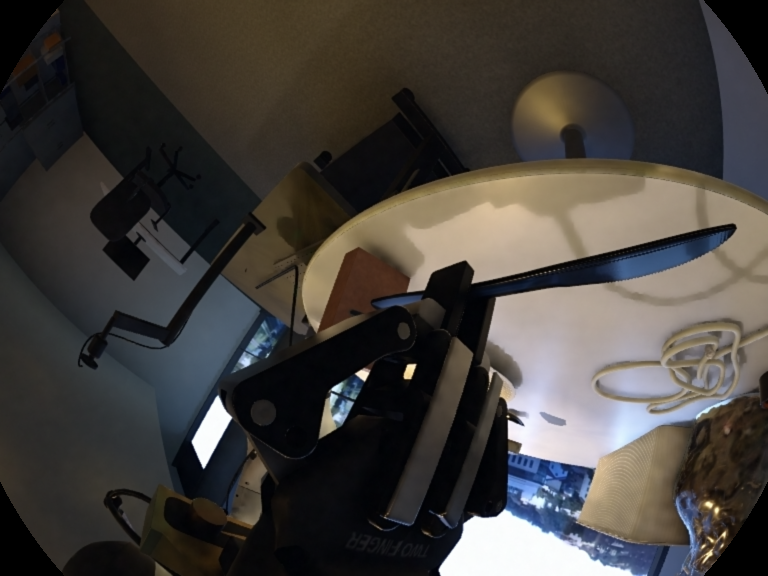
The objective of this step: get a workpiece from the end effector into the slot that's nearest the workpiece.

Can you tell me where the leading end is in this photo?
[376, 308]
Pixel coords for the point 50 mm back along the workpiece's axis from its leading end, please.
[432, 298]
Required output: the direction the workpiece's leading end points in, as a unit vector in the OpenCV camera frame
[-0.59, 0.15, 0.79]
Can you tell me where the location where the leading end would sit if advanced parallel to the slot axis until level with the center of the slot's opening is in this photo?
[358, 311]
